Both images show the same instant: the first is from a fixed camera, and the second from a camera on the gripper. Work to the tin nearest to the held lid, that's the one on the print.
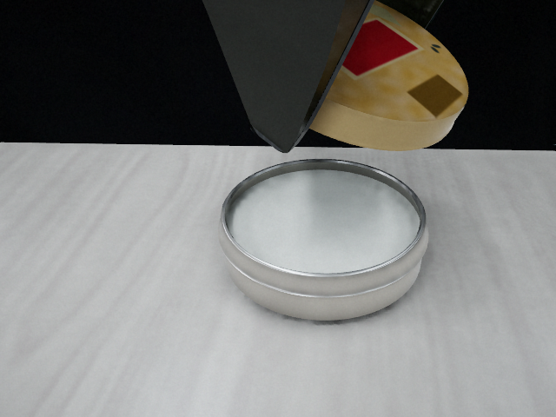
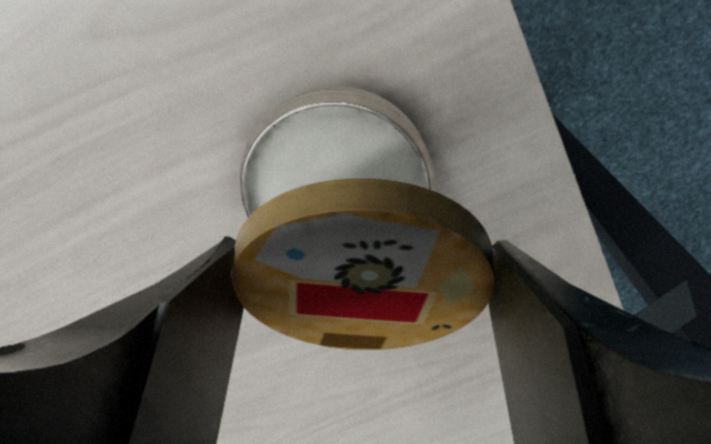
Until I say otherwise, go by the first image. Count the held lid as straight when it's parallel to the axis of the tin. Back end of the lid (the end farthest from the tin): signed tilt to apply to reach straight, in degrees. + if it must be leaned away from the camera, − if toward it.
10°
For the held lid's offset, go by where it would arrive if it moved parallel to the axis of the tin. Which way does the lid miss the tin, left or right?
right
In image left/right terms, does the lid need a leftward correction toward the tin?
Yes
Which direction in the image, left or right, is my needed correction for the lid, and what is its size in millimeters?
Left, 5.4 mm
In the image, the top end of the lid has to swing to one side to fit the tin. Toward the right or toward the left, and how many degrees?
Toward the left, 20°
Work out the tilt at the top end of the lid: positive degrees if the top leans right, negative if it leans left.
+20°
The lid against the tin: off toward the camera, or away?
away
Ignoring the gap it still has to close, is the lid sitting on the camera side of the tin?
No
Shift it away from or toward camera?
Toward
